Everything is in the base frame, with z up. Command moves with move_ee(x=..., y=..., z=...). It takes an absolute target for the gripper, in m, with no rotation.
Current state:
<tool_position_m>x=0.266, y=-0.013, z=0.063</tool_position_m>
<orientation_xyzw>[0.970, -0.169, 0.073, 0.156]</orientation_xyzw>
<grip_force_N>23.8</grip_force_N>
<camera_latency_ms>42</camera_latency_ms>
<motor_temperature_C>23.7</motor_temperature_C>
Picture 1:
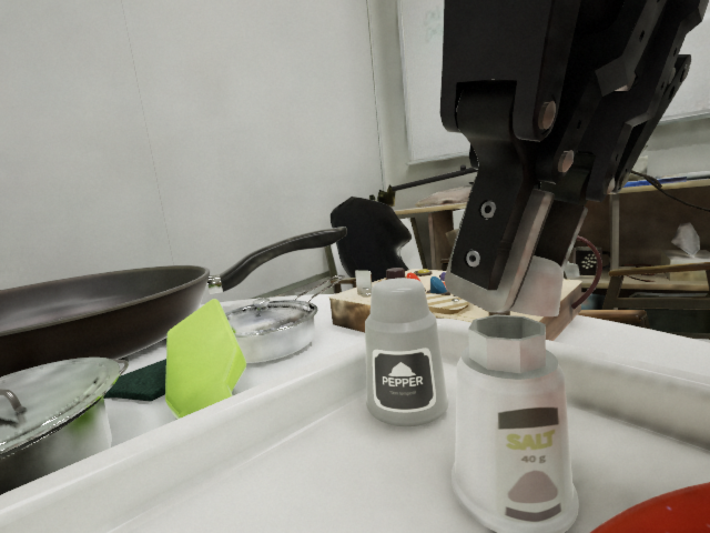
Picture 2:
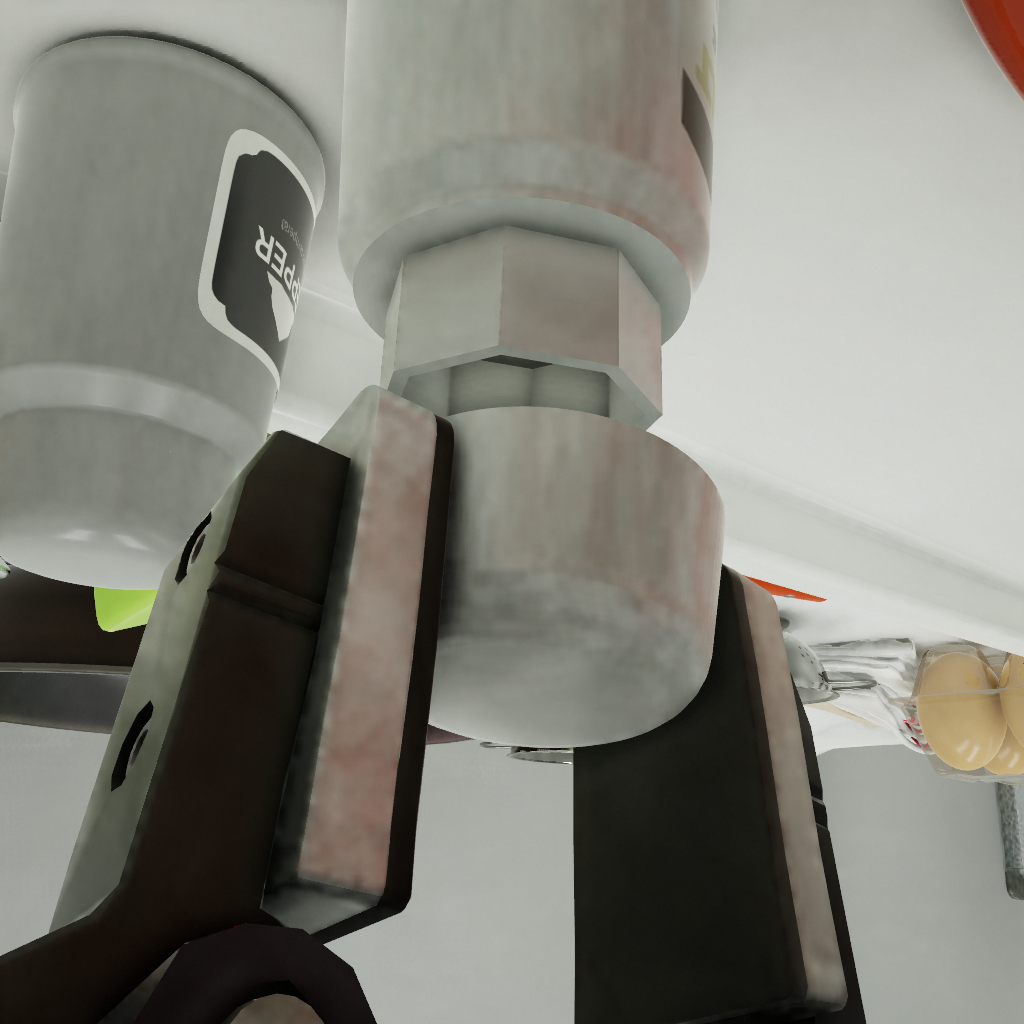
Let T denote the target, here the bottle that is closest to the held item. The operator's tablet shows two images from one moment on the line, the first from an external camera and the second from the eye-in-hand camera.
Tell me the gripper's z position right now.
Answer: 0.063

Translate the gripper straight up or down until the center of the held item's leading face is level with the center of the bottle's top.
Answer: move_ee(x=0.266, y=-0.013, z=0.052)

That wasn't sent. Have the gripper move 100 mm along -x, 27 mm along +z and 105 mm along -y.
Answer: move_ee(x=0.166, y=-0.118, z=0.090)
